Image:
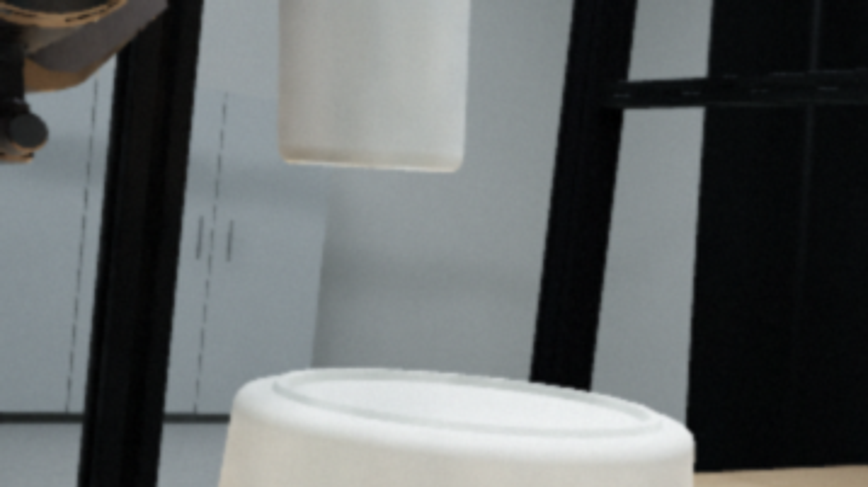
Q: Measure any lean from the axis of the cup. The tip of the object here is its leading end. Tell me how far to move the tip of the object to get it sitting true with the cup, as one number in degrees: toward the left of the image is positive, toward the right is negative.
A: 3.9°
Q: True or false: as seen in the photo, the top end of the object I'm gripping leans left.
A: True
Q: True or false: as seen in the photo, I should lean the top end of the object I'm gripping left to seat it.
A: False
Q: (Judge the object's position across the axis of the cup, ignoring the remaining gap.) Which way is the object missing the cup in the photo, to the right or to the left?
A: It's missing it to the left.
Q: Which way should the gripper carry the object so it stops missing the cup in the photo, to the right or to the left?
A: It should carry it to the right.
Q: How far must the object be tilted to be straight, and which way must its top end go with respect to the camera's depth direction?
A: 3.8 degrees, top end away from the camera
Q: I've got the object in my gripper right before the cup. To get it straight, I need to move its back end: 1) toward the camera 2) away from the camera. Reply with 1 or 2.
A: 2
